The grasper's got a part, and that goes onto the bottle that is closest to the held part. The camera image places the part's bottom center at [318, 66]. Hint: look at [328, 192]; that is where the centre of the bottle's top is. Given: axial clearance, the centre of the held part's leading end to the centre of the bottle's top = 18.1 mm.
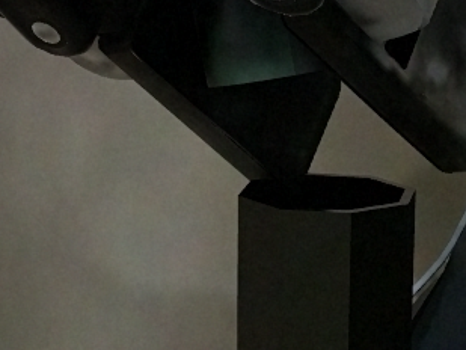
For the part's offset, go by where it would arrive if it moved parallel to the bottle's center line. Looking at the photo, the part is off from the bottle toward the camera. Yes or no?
Yes
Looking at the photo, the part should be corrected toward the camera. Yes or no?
No
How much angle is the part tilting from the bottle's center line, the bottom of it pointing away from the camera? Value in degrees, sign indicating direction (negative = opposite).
-7
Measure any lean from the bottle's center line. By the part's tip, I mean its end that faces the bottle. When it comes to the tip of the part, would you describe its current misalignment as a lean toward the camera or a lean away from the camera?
Toward
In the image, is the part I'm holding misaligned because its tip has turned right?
Yes
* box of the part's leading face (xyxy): [207, 46, 429, 87]
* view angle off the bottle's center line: 77°
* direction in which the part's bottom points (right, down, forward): [0.18, 0.97, 0.14]
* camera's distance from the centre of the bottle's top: 28.8 cm
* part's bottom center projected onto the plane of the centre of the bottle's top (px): [316, 196]
